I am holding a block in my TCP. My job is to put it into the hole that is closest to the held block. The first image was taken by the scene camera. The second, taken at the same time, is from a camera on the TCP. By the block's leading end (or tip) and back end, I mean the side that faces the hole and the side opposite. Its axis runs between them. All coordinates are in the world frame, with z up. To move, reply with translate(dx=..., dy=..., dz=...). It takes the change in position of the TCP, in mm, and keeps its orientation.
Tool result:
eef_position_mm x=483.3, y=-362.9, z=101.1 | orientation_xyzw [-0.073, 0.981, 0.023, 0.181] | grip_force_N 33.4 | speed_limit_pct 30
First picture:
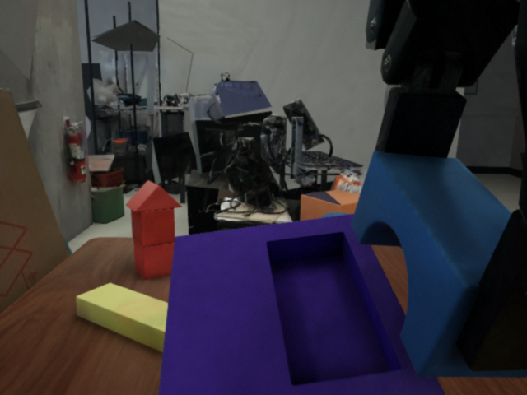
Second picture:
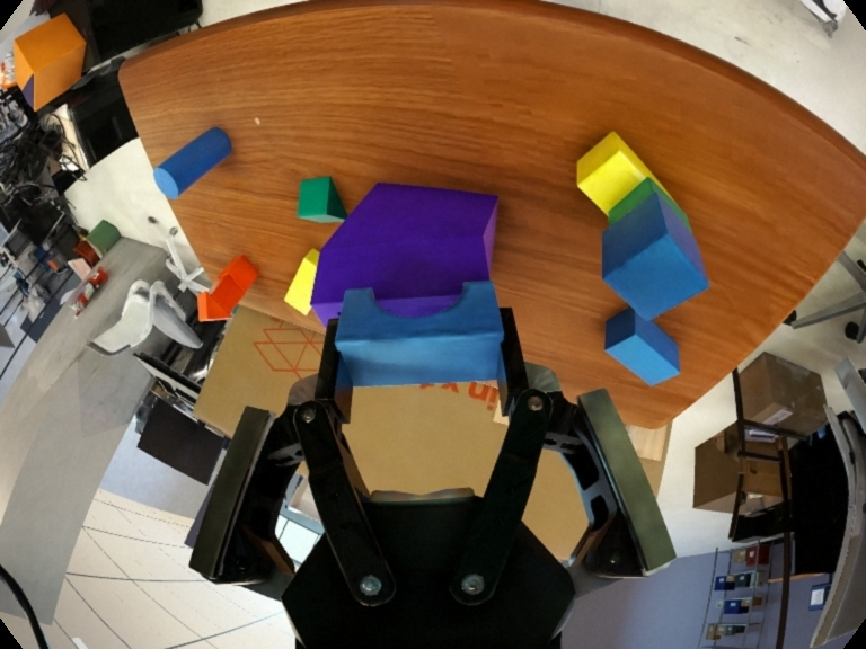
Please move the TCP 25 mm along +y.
translate(dx=0.0, dy=25.0, dz=0.0)
